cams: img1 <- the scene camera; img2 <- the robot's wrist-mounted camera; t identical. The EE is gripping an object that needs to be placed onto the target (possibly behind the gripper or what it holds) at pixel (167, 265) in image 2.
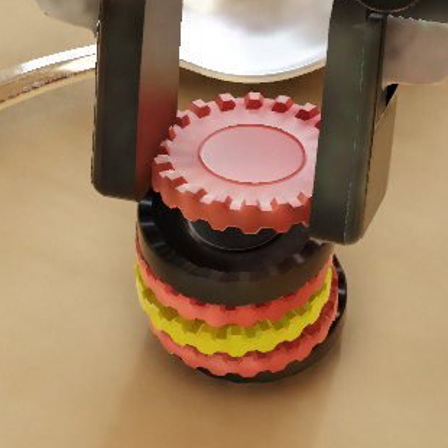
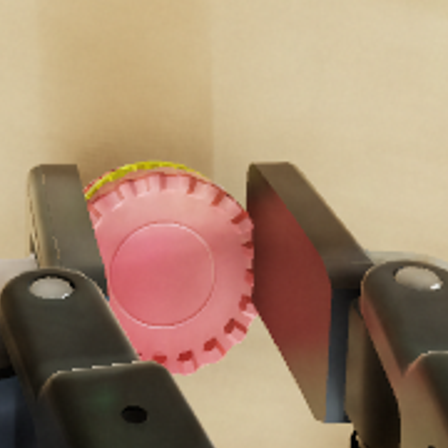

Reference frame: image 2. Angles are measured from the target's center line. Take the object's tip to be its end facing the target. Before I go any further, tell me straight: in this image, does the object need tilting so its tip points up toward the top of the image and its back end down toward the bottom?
No
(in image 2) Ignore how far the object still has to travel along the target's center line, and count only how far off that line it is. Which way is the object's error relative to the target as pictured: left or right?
Left
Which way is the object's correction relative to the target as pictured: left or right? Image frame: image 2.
Right
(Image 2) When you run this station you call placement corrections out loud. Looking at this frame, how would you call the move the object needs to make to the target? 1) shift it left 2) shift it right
2
